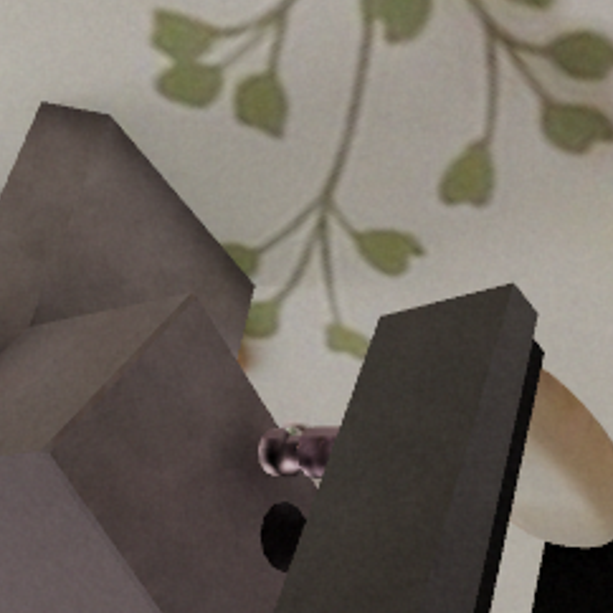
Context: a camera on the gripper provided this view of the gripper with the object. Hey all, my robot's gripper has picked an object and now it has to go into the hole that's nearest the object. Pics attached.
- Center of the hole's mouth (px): (285, 536)
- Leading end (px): (275, 451)
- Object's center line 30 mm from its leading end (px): (510, 451)
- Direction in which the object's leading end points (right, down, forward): [-0.71, 0.06, 0.70]
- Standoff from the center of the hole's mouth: 0.9 mm
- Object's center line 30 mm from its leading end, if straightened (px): (507, 429)
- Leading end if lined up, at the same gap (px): (291, 536)
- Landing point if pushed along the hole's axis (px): (269, 452)

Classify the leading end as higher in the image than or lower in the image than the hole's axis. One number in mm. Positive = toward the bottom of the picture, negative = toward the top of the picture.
-8.9

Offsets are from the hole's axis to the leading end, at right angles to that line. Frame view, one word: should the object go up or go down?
down

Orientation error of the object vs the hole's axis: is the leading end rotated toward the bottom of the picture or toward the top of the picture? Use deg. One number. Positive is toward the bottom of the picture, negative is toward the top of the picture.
-3.8

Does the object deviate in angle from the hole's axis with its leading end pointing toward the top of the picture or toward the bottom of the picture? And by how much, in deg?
Up, 3.8 degrees

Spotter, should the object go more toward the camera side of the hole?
No
